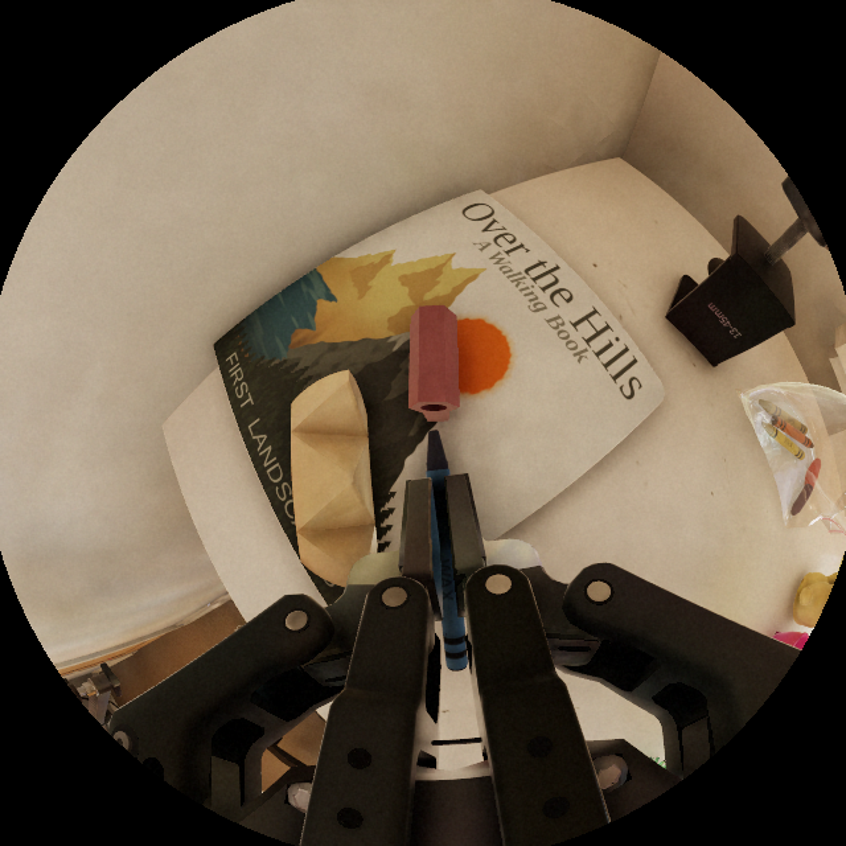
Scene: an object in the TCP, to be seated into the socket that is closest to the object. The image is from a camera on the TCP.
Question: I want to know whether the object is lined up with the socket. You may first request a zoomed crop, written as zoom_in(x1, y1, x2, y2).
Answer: zoom_in(350, 380, 510, 540)
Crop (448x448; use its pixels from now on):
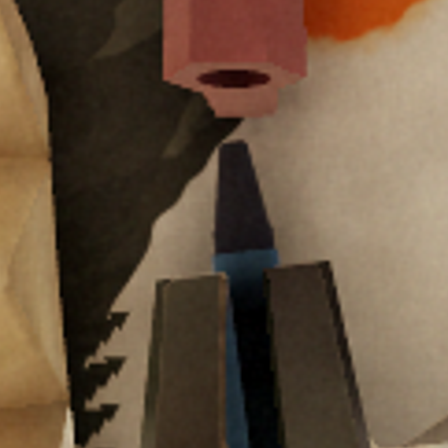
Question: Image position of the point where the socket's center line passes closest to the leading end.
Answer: x=233, y=140
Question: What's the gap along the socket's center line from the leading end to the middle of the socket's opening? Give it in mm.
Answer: 7.3 mm
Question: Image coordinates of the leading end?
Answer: x=232, y=142
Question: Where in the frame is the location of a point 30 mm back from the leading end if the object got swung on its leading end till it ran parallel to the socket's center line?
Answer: x=231, y=399
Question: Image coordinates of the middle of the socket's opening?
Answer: x=234, y=79
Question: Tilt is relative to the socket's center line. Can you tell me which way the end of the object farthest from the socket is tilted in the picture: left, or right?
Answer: Right
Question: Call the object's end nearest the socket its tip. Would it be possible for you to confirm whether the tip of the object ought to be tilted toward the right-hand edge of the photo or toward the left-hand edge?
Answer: It ought to be tilted toward the right-hand edge.
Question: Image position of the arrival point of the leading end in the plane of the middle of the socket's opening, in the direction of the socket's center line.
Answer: x=232, y=82
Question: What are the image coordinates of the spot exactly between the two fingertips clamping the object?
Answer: x=253, y=337
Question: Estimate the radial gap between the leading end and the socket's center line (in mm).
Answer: 1.7 mm
